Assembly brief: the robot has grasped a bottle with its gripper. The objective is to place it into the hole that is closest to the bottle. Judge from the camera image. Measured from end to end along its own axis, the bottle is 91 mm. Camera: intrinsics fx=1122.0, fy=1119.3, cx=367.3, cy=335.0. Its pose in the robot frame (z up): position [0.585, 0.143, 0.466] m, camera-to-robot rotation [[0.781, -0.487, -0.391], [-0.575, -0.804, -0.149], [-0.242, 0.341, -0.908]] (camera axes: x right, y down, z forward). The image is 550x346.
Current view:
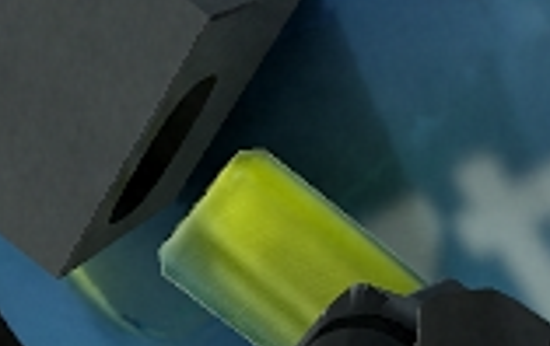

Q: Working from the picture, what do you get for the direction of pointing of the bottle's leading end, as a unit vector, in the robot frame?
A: [-0.23, 0.96, 0.17]

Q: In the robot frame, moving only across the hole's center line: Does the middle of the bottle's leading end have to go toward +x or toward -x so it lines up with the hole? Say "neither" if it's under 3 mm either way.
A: neither

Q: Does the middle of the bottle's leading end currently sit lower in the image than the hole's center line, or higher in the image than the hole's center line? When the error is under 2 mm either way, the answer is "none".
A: lower

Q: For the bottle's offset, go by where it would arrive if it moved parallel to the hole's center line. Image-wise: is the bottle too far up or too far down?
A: Too far down

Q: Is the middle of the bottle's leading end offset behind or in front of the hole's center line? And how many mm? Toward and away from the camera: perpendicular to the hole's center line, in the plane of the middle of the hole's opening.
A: Hard to tell from this view: probably between 3.0 mm in front and 8.0 mm behind. I'd look again from closer, or from another side.

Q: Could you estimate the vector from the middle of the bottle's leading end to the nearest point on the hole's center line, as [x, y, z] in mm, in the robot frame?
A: [1.9, 0.6, -2.7]

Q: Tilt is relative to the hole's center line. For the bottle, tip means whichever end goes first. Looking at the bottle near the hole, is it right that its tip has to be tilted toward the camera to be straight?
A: No

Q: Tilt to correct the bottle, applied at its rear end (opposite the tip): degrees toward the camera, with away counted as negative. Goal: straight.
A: 10.8°

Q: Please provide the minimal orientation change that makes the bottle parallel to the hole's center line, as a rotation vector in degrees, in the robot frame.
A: [-9, -3, 4]

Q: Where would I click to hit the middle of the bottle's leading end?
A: [197, 201]

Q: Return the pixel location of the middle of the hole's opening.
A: [162, 151]

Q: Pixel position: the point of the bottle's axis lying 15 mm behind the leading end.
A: [271, 258]

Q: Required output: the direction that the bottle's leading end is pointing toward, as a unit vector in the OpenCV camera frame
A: [-0.77, -0.60, -0.21]

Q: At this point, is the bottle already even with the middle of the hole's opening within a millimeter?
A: no

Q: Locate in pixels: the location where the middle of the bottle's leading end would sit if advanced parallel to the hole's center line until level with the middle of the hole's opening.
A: [149, 163]

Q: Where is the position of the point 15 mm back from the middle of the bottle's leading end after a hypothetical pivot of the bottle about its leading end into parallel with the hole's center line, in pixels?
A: [271, 259]
